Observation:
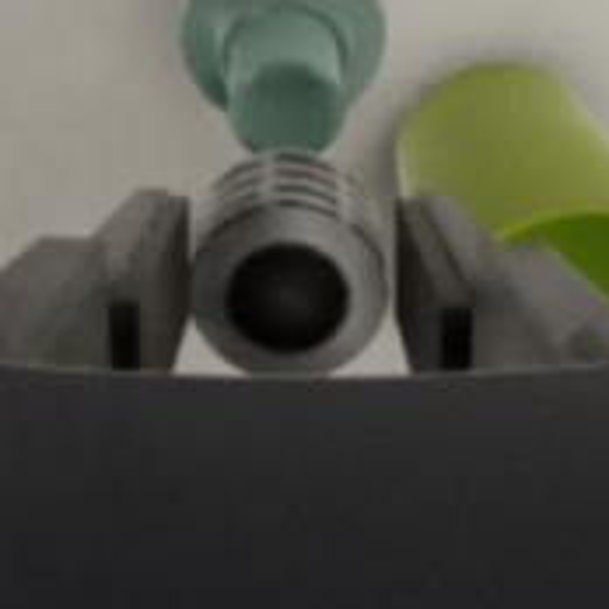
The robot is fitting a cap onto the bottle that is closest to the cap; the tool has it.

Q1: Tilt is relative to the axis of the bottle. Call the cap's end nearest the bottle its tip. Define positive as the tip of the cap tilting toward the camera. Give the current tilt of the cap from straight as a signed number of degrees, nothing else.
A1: -15
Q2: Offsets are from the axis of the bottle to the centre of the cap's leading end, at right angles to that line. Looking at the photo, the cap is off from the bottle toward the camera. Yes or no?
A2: No
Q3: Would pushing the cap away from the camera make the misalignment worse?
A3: Yes
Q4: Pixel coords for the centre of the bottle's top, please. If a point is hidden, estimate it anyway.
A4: [286, 112]
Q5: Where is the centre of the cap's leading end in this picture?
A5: [287, 236]
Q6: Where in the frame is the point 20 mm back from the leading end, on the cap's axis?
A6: [287, 289]
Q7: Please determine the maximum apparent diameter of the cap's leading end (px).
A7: 186 px
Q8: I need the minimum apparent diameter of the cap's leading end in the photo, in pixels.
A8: 170 px
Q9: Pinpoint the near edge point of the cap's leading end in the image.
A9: [284, 147]
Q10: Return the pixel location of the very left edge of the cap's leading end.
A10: [194, 238]
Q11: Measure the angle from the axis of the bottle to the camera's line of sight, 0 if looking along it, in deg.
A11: 29°
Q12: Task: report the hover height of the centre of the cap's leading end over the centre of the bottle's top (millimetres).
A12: 29.7 mm
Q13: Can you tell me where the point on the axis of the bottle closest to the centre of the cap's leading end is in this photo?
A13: [290, 209]
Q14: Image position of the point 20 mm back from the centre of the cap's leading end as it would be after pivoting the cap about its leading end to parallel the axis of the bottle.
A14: [291, 322]
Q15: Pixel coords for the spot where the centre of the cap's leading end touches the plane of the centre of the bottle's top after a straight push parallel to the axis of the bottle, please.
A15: [284, 137]
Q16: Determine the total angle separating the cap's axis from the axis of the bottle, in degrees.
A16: 15°
